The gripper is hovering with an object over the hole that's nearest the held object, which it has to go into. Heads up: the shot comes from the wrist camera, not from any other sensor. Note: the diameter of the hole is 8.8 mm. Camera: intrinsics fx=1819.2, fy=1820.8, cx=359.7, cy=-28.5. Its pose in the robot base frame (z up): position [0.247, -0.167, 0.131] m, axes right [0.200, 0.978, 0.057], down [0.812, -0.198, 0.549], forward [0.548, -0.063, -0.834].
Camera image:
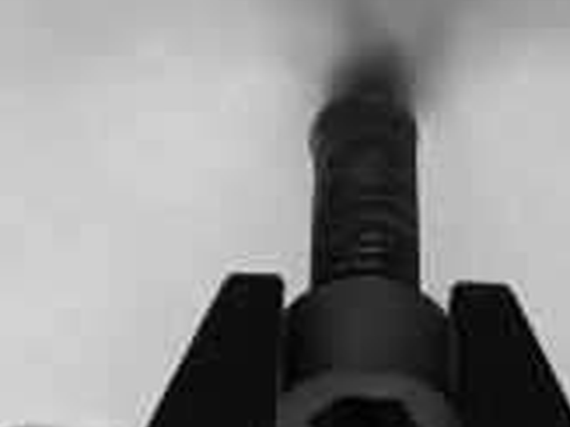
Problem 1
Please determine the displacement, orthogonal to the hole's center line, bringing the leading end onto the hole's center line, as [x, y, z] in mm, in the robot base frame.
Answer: [1.9, -0.4, 0.0]
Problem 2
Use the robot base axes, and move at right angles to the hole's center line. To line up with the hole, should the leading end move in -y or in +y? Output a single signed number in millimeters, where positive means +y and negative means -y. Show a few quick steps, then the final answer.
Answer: Move right ≈ -0.2 mm, along [0.13, 0.99, 0.00]
Move away from the camera ≈ 1.9 mm, along [0.99, -0.13, 0.00]
y: -0.2 × 0.99 + 1.9 × -0.13 = -0.4 mm
So: -0.4
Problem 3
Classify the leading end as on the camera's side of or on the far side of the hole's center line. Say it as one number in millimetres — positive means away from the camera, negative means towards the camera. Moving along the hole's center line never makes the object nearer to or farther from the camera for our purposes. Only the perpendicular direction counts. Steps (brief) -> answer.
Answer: Leading end at (366, 133), hole at (364, 138)
Gap along the axis ≈ 1.8 mm
Pushed straight in, it lands at (364, 119)
Its miss has a component of 18.9 px towards the camera
Scale that way ≈ 9.69 px/mm
Offset = 18.9 / 9.69 = 2.0 mm
So: -2.0
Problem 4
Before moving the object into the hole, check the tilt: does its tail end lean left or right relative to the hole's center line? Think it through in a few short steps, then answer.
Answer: Leading end at (366, 133)
20 mm back along its center line: (364, 330)
If it were straight, that would be at (382, 308)
The difference has a component of 20.4 px left
At about 14.03 px/mm, that's 20.4 / 14.03 = 1.5 mm
Its tail end leans asin(1.5 / 20) = 4° that way, so its leading end points right
So: left
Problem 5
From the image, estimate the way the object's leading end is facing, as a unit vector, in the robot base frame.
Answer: [-0.09, 0.09, -0.99]
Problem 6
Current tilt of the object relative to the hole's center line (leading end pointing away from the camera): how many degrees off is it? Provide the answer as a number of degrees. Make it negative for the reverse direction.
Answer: -6
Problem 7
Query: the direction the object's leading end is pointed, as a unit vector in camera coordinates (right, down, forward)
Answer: [0.01, -0.64, 0.77]
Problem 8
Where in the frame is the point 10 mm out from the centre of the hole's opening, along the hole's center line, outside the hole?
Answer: (371, 219)
